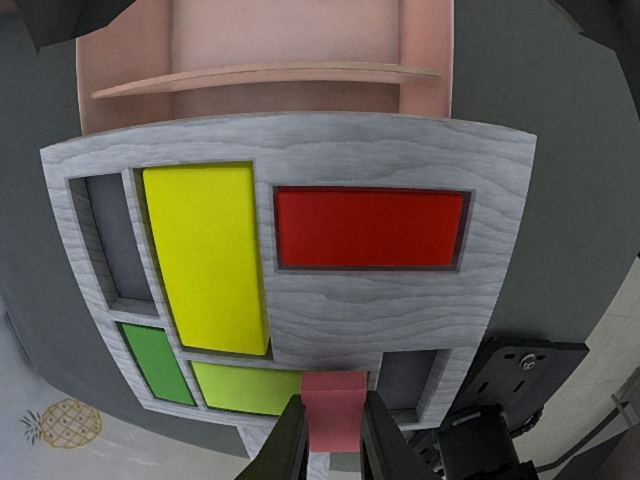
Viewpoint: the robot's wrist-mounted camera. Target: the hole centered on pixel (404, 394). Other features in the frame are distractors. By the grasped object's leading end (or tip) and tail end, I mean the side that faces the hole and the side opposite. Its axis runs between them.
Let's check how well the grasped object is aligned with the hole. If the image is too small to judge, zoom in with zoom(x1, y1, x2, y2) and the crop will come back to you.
zoom(130, 120, 490, 480)
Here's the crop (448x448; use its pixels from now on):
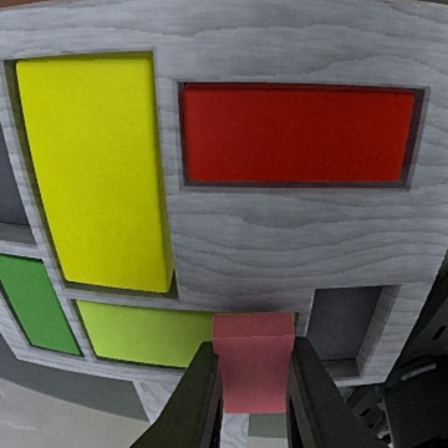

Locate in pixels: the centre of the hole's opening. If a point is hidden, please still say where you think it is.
[341, 342]

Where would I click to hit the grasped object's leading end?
[254, 359]

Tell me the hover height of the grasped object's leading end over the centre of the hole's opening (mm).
3 mm

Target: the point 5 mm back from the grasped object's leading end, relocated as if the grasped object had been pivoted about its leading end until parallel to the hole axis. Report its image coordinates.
[254, 374]

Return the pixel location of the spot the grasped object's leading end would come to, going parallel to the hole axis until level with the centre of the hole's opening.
[254, 350]

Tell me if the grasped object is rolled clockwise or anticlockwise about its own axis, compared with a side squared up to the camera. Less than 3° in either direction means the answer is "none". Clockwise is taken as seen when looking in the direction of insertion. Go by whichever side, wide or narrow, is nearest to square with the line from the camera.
none

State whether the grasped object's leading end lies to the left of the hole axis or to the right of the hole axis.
left

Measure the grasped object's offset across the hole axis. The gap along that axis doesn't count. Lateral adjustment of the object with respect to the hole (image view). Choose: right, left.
Right

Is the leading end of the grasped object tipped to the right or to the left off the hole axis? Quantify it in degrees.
left, 1°

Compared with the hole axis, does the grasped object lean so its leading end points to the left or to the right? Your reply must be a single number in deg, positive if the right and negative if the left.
-1

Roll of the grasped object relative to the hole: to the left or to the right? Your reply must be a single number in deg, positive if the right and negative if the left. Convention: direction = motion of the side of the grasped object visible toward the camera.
-3

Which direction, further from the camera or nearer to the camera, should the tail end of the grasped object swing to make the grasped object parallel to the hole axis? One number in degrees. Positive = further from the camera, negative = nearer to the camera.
0
